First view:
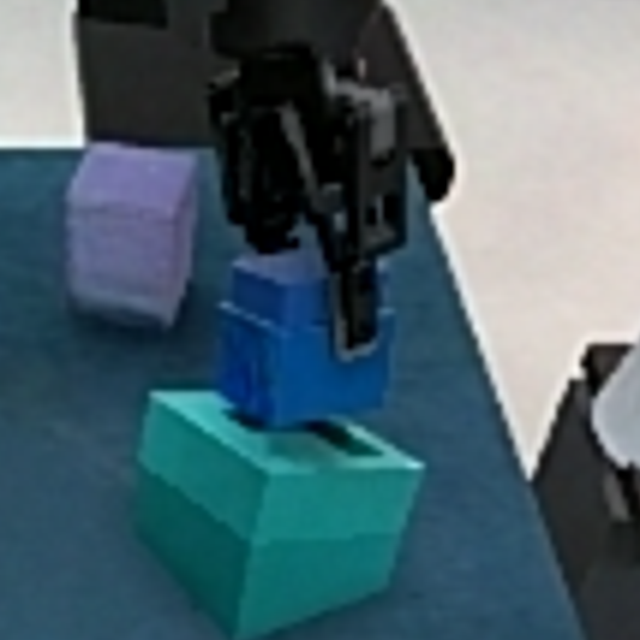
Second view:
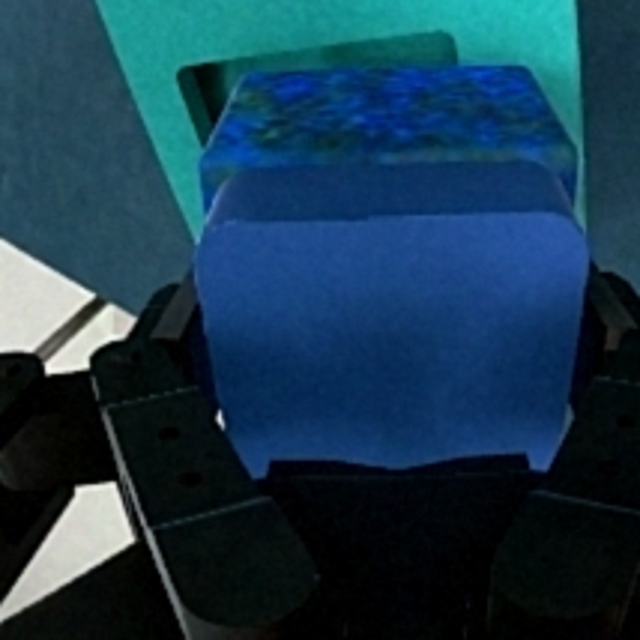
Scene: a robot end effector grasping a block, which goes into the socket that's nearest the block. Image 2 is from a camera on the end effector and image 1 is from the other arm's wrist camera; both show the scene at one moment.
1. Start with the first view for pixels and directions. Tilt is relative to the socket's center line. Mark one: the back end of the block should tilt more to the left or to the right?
right
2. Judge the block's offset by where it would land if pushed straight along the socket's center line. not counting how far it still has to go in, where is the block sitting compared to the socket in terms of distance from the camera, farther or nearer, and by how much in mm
farther, 11.7 mm
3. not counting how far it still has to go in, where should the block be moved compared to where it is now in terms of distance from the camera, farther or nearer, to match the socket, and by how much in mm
nearer, 11.7 mm
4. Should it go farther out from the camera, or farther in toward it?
Farther in toward the camera, 11.7 mm.
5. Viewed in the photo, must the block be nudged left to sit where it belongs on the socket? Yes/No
No
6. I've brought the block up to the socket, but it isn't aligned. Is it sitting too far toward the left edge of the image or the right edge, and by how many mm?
The left edge, 6.3 mm
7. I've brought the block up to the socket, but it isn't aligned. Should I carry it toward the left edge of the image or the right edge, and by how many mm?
The right edge, 6.3 mm
